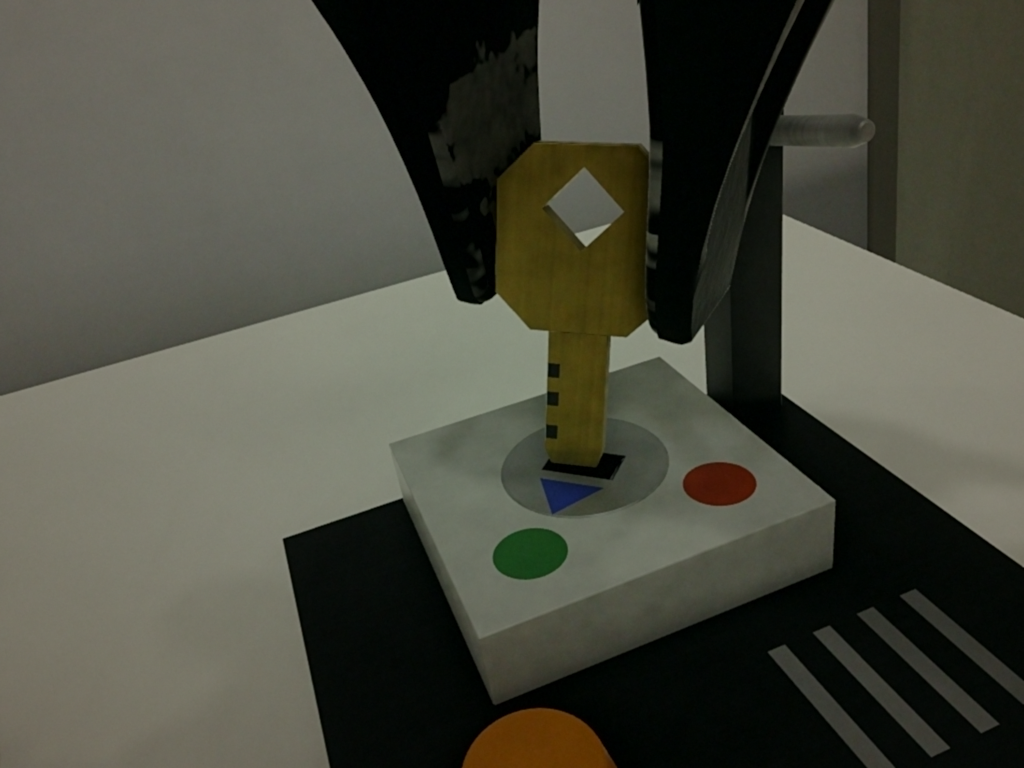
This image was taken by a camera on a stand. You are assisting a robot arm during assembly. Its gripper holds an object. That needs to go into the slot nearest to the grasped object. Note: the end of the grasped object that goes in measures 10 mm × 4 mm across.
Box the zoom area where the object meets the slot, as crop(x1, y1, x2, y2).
crop(430, 230, 780, 580)
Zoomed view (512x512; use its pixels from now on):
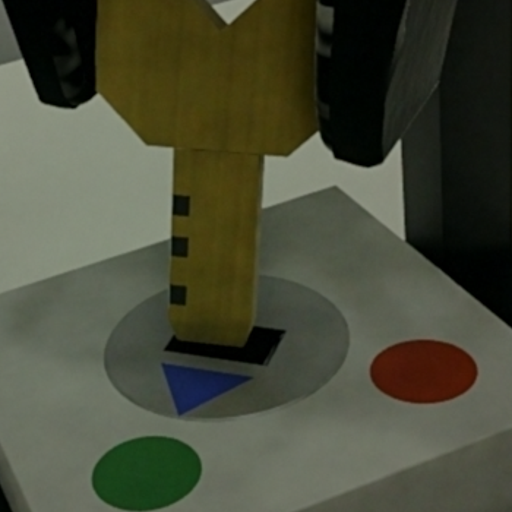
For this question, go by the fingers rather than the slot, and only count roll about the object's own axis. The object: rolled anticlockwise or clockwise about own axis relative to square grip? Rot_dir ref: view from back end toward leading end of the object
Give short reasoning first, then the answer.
Across its leading end, its midline runs from (174, 336) to (248, 345)
Square in the fingers, that would run from (177, 333) to (245, 349)
So it's rolled about 15° anticlockwise
=> anticlockwise
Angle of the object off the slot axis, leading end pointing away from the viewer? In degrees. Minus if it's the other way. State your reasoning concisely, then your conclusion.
If it were straight, the object would be seen about 54° from end-on
It's seen about 66° from end-on
Its back end leans 66 - 54 = 12° away from the viewer, so its leading end points toward the viewer
=> -12
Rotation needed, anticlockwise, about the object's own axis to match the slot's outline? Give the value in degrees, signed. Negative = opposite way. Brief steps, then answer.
Across its leading end, its midline runs from (174, 336) to (248, 345)
Matched to the slot, that would run from (176, 334) to (246, 348)
So it's rolled about 11° anticlockwise
=> -11
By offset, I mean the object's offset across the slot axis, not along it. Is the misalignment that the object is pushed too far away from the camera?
No
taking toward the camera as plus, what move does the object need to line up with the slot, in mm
-2.2 mm
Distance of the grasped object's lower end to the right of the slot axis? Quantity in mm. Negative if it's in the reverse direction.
-1.6
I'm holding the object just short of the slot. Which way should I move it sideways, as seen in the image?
Right.
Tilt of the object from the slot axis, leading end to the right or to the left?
left
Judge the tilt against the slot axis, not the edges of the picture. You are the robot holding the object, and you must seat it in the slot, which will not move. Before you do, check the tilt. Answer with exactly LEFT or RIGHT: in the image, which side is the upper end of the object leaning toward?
RIGHT
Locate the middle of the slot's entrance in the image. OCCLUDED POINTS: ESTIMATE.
(224, 340)
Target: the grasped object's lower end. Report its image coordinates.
(211, 341)
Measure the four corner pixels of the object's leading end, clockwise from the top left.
(176, 332), (250, 340), (246, 350), (171, 341)
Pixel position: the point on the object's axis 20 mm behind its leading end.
(218, 180)
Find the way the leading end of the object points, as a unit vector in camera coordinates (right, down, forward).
[-0.02, 0.95, 0.32]
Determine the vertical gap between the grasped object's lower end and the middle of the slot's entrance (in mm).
1.8
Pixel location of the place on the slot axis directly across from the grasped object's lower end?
(223, 328)
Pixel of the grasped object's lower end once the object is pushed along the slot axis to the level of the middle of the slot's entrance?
(212, 353)
